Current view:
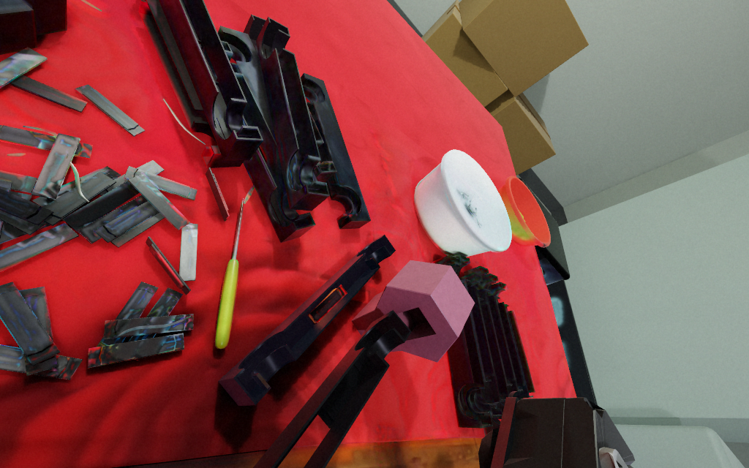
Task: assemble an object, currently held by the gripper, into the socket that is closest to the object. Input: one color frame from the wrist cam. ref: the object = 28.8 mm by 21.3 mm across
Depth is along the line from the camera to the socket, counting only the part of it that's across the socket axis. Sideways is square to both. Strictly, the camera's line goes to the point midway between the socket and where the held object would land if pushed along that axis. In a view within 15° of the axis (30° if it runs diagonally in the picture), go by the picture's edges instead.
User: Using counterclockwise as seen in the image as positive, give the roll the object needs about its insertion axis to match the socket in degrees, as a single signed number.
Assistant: -9
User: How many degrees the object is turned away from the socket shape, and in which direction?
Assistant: 9° counterclockwise
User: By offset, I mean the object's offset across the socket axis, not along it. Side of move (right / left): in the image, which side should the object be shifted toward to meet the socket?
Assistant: Right
